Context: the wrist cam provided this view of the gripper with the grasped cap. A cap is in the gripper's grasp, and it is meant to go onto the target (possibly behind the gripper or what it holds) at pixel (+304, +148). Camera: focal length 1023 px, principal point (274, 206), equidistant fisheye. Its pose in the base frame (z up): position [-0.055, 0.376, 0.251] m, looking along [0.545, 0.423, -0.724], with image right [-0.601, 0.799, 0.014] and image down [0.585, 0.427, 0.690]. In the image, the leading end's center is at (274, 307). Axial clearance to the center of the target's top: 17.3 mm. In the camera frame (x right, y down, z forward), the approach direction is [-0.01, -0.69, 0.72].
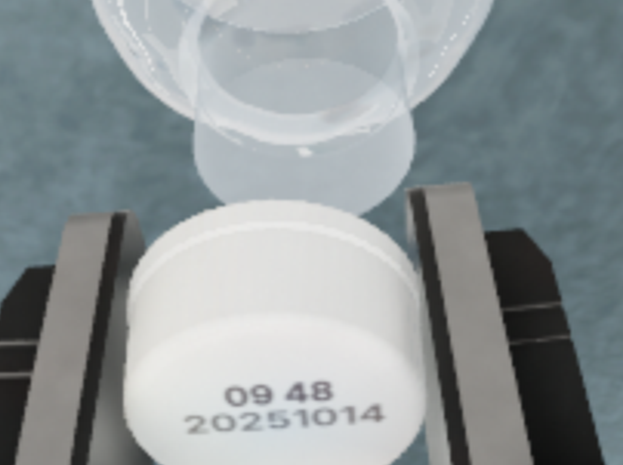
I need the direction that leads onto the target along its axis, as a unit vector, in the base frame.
[0.00, 0.00, -1.00]

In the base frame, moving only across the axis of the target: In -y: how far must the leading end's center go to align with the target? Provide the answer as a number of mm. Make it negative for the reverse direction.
1.3

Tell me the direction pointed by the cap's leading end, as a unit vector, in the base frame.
[0.01, 0.02, -1.00]

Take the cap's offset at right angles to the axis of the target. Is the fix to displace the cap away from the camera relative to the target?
No

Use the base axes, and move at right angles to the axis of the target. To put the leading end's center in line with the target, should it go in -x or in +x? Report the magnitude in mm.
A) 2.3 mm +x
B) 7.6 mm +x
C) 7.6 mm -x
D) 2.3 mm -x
C

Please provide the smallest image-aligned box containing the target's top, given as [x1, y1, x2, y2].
[193, 58, 415, 227]

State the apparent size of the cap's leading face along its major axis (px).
291 px

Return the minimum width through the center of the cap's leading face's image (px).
197 px

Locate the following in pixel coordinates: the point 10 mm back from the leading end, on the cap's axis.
(275, 382)

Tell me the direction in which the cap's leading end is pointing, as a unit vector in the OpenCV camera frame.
[0.00, -0.67, 0.74]

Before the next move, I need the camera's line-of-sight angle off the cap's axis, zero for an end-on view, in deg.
48°

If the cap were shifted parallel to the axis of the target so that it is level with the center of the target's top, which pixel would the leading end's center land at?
(272, 194)

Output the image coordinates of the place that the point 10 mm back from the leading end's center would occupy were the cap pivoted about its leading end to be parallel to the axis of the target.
(276, 384)

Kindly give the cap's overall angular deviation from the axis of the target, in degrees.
2°
